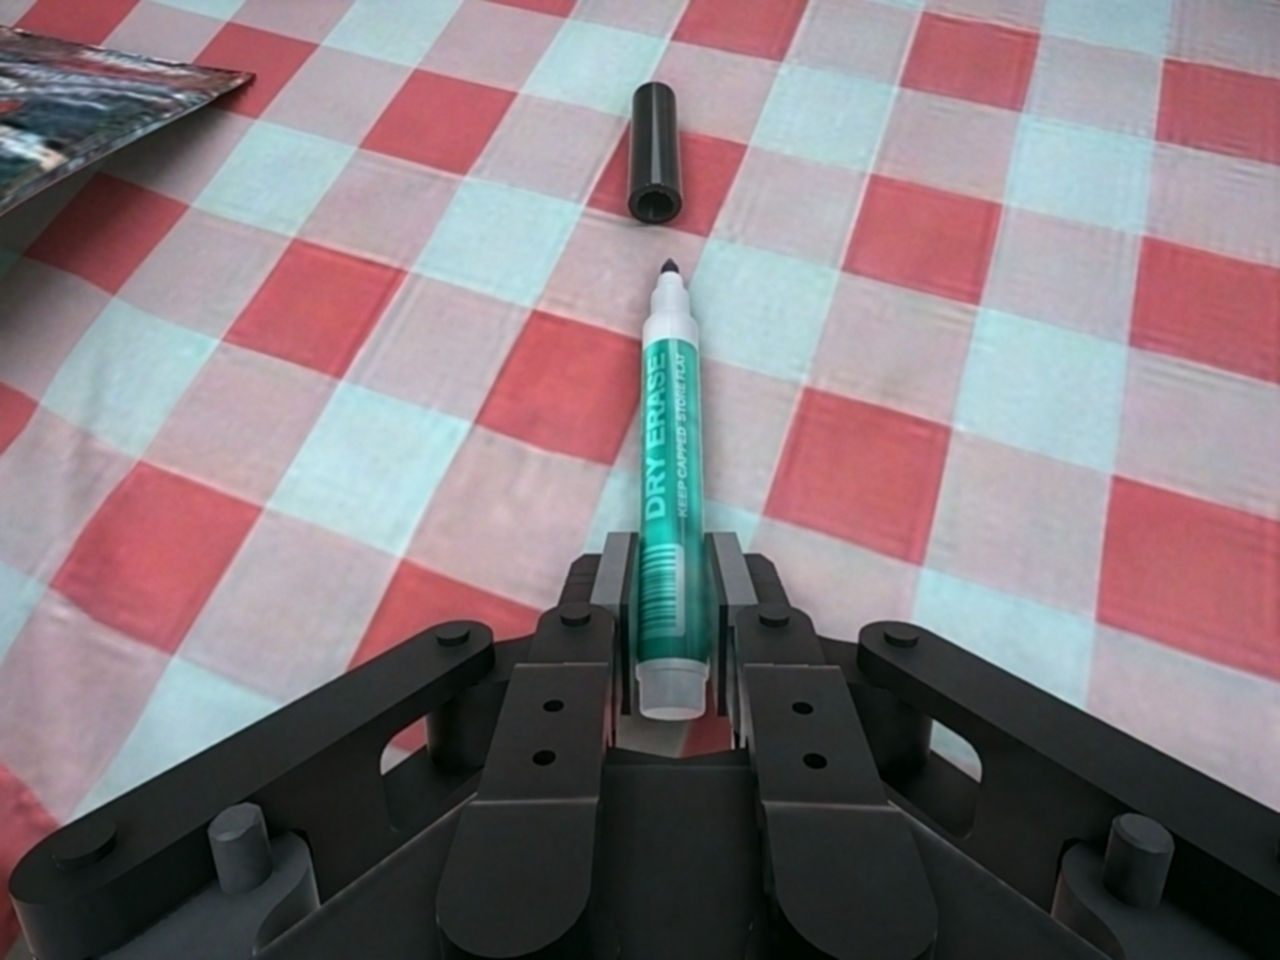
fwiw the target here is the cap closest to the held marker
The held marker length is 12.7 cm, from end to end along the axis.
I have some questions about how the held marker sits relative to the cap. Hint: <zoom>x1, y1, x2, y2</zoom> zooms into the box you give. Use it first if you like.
<zoom>580, 170, 780, 370</zoom>
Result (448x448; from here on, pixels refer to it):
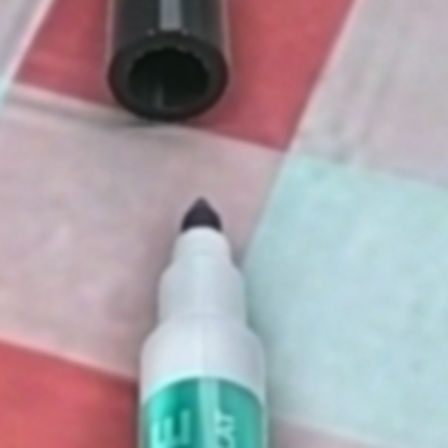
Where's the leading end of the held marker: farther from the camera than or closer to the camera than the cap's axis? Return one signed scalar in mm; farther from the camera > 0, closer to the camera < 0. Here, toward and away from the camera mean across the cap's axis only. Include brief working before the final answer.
Leading end at (201, 201), cap at (168, 79)
Gap along the axis ≈ 18.4 mm
Pushed straight in, it lands at (199, 91)
Its miss has a component of 12.4 px farther from the camera
Scale that way ≈ 5.59 px/mm
Offset = 12.4 / 5.59 = 2.2 mm
Final answer: 2.2
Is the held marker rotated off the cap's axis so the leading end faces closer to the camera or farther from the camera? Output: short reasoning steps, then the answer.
If it were straight, the held marker would be seen about 50° from end-on
It's seen about 42° from end-on
Its back end leans 50 - 42 = 8° closer to the camera, so its leading end points farther from the camera
Final answer: Farther
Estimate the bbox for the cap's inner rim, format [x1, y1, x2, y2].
[126, 48, 208, 109]
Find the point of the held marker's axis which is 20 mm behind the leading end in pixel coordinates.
(201, 316)
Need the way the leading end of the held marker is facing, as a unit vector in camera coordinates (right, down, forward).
[0.02, -0.86, 0.50]
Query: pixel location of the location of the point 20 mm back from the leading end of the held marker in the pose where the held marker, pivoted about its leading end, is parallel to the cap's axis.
(203, 329)
